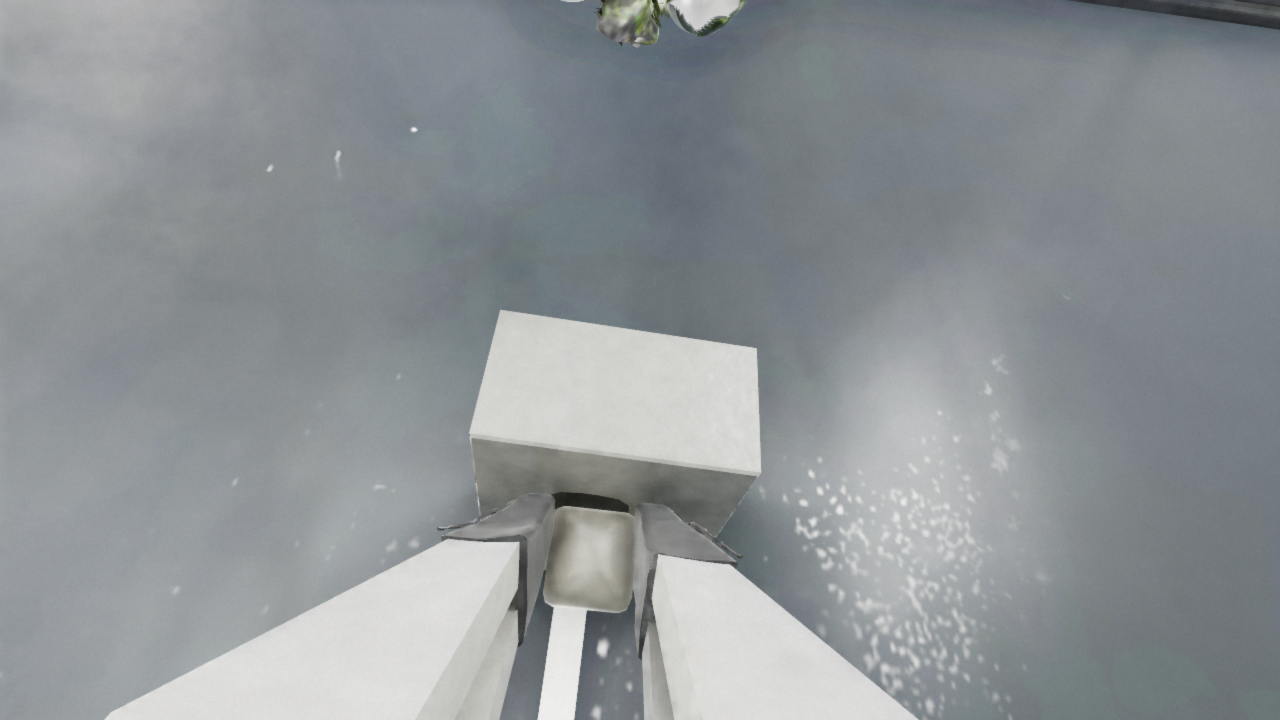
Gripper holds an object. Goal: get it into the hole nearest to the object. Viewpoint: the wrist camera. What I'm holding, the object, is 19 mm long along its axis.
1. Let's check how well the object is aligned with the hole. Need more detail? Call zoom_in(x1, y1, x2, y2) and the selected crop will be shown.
zoom_in(490, 460, 660, 630)
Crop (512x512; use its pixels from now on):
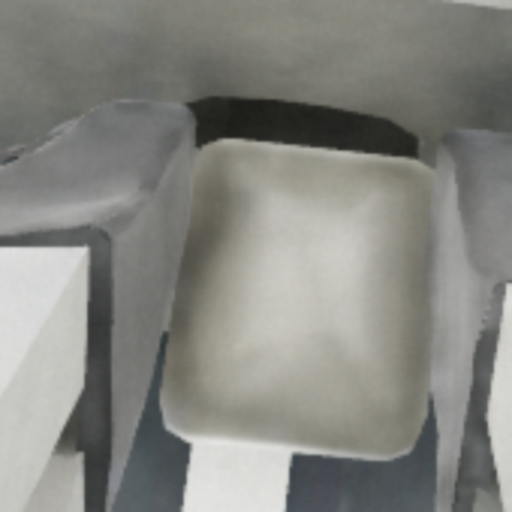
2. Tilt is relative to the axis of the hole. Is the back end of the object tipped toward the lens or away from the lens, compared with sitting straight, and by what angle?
Away from the lens, 3°
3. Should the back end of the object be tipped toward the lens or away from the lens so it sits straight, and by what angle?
Toward the lens, 3°
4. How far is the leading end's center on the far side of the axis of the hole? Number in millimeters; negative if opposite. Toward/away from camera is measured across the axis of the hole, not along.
0
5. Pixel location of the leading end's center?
(318, 157)
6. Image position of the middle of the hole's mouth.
(293, 137)
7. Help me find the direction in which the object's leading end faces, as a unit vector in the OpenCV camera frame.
[0.06, -0.84, 0.54]
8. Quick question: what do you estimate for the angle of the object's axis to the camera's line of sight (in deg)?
71
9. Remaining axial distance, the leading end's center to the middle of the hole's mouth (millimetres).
1 mm
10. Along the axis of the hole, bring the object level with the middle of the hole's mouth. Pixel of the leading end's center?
(320, 139)
